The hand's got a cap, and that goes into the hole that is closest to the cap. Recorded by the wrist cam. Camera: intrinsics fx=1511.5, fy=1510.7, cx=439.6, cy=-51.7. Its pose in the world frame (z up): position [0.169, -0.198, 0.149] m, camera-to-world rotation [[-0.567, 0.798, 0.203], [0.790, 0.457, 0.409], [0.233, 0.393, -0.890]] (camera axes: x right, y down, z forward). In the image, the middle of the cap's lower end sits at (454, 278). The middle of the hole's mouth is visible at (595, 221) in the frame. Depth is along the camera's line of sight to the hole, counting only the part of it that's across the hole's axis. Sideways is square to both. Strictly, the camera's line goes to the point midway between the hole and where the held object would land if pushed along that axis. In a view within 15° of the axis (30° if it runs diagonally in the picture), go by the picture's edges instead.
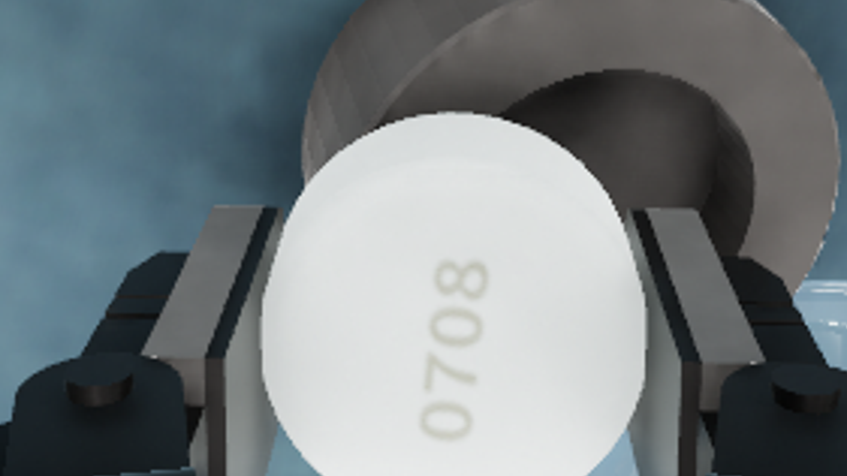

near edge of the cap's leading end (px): (382, 122)
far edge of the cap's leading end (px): (522, 427)
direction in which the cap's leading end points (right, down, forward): [0.01, -0.19, 0.98]
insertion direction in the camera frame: [-0.23, -0.39, 0.89]
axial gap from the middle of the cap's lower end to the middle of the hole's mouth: 6.4 mm
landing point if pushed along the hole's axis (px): (439, 242)
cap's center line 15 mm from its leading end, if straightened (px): (493, 372)
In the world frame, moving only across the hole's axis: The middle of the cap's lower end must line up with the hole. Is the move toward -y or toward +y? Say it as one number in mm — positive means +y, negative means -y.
14.2
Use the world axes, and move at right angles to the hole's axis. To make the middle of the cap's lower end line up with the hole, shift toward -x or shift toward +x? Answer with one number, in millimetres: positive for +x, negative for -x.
-10.0
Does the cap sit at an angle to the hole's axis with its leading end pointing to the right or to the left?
right
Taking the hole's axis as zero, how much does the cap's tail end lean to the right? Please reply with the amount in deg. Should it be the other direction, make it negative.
-8
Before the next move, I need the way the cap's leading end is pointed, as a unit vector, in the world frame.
[0.04, 0.32, -0.95]
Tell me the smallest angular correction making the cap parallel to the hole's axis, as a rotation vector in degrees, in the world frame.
[-19, 2, 0]
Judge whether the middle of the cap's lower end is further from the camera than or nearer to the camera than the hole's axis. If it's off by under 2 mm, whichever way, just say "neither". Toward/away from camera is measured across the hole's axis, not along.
nearer
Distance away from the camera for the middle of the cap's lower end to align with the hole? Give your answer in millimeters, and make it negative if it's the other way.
7.0
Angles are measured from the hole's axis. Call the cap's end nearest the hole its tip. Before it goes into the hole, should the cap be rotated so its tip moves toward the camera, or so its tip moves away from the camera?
It should be rotated so its tip moves toward the camera.
